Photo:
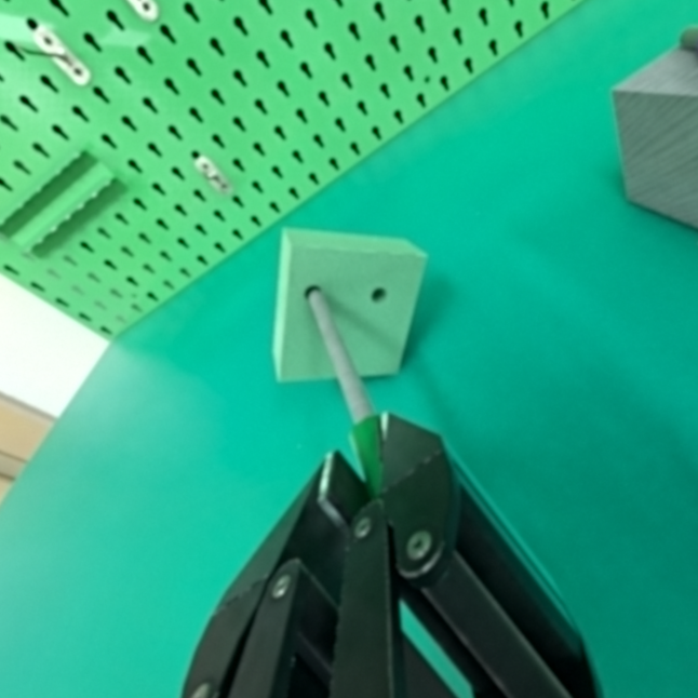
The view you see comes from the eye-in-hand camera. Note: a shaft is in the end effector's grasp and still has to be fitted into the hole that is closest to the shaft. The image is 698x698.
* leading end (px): (315, 294)
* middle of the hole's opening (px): (313, 293)
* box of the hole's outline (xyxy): [304, 285, 322, 302]
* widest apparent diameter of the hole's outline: 19 px
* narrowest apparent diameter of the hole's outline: 17 px
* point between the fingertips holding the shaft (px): (384, 476)
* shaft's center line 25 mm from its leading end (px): (325, 319)
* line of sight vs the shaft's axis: 33.1 degrees
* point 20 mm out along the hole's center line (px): (320, 309)
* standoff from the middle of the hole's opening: 4.8 mm
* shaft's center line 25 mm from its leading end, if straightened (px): (324, 314)
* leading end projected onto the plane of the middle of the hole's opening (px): (313, 290)

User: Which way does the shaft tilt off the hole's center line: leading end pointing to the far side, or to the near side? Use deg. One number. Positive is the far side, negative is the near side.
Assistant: -6.0

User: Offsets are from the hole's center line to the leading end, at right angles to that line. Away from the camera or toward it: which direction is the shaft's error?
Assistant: Toward the camera.

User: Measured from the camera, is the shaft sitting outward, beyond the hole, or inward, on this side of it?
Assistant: Inward
